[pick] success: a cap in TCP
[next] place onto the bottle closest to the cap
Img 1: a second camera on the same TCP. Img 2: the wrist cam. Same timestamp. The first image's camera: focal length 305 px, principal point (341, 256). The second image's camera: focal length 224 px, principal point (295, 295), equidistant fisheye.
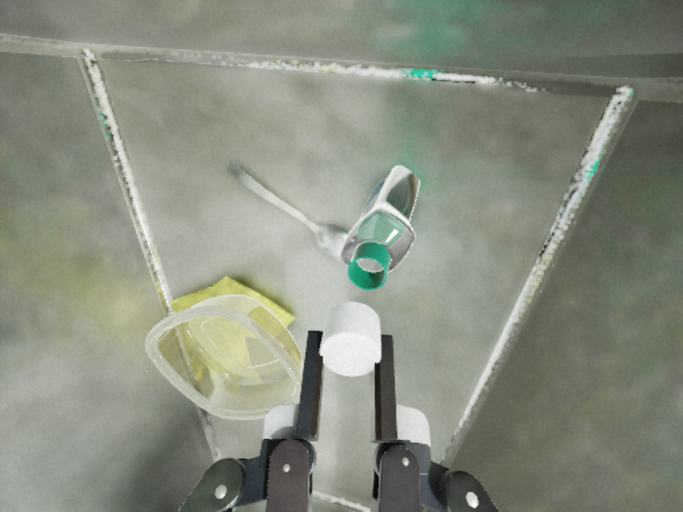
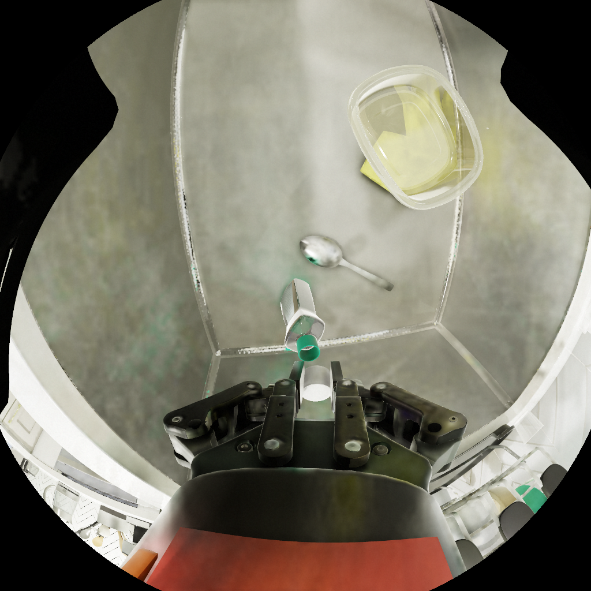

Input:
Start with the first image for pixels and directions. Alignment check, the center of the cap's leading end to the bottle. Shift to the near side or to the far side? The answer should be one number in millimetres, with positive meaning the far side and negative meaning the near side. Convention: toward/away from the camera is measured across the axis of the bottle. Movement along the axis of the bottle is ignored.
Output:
-4.3

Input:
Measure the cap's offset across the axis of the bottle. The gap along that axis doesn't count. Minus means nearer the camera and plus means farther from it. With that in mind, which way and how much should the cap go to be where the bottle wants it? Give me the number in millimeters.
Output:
-4.3 mm

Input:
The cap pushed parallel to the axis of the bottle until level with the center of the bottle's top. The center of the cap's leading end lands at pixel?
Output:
(365, 281)

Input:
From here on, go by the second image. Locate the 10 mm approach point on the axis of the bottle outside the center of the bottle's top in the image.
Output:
(311, 361)

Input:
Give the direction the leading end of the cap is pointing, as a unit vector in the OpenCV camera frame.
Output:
[0.04, -0.49, 0.87]

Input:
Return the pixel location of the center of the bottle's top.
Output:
(309, 353)

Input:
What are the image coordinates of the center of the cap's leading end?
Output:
(315, 375)

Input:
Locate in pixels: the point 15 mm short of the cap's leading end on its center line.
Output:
(316, 390)

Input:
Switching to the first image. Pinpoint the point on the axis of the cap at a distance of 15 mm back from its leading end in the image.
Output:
(350, 350)

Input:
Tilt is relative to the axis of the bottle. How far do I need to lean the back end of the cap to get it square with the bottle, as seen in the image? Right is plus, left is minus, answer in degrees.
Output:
-8.6°

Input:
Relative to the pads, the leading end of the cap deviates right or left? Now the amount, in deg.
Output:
Right, 2.3°

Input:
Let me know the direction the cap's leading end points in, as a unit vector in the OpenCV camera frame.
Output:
[0.09, -0.49, 0.87]

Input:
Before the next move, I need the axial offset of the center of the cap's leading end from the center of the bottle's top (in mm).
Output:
31.4 mm

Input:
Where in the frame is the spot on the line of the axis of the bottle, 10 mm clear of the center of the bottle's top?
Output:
(363, 285)

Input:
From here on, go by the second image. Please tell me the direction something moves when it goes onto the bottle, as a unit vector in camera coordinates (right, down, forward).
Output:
[-0.12, -0.45, 0.89]

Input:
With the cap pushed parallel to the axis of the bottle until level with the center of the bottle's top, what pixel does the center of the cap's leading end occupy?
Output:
(309, 350)

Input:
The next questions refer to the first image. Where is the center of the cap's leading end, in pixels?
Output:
(352, 323)

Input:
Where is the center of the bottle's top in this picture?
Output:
(367, 274)
